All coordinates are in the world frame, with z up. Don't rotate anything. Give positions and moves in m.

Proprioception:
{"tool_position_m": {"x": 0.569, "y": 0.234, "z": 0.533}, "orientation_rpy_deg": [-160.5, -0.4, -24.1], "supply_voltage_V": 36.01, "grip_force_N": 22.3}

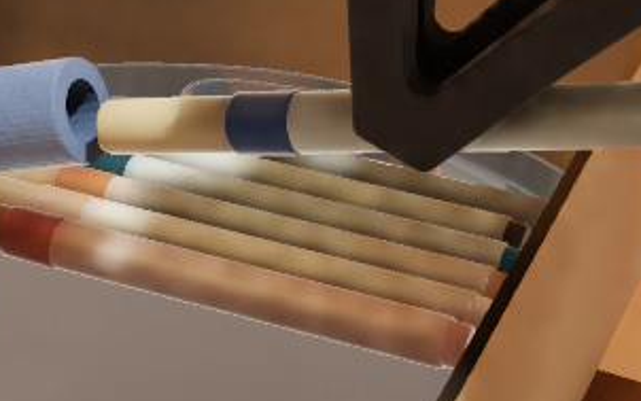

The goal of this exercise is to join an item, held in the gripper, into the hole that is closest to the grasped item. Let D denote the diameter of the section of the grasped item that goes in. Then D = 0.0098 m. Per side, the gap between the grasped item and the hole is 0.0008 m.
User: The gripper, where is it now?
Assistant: {"x": 0.569, "y": 0.234, "z": 0.533}

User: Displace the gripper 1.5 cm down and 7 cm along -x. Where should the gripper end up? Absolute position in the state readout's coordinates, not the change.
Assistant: {"x": 0.499, "y": 0.234, "z": 0.518}
